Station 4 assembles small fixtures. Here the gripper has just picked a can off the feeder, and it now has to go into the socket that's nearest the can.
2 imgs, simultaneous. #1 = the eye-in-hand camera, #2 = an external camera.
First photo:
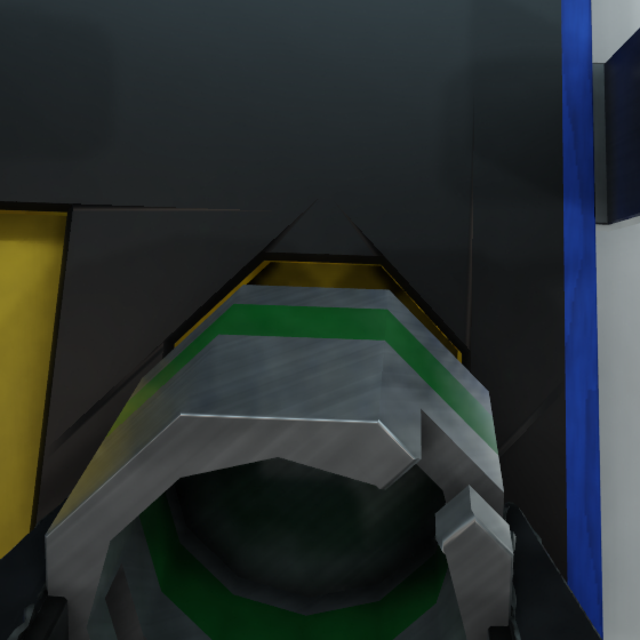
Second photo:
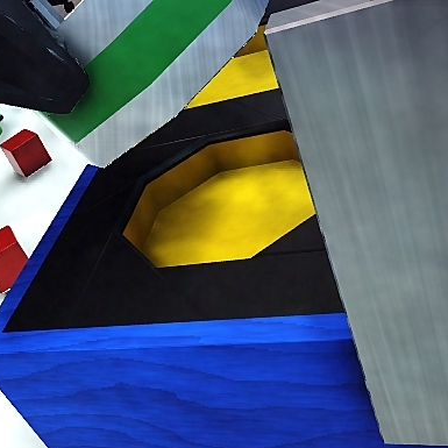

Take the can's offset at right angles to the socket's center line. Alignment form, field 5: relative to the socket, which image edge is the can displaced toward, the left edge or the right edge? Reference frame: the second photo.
Left edge

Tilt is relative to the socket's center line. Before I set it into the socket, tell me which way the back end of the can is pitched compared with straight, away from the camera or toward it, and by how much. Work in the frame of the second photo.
Away from the camera by 11°

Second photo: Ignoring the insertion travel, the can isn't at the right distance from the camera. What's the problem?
It's too close to the camera.

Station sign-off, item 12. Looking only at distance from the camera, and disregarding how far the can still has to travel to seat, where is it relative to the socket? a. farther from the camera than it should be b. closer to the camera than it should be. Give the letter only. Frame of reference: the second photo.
b

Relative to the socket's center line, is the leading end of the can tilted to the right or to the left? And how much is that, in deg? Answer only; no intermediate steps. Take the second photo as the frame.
19° right

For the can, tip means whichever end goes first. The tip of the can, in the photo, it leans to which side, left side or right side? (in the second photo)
right
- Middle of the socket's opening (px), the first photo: [312, 413]
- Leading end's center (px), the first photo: [313, 450]
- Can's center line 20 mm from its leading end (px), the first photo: [291, 561]
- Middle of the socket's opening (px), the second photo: [224, 186]
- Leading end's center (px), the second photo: [173, 83]
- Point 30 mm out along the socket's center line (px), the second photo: [171, 50]
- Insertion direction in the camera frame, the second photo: [0.37, 0.74, 0.56]
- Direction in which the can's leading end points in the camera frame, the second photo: [0.67, 0.66, 0.33]
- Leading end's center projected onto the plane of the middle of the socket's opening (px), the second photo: [216, 192]
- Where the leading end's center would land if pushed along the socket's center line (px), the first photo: [325, 422]

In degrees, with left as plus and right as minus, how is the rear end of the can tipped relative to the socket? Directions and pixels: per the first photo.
+2°

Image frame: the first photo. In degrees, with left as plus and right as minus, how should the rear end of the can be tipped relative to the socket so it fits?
-2°

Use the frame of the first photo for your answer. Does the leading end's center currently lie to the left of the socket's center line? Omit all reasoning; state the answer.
No
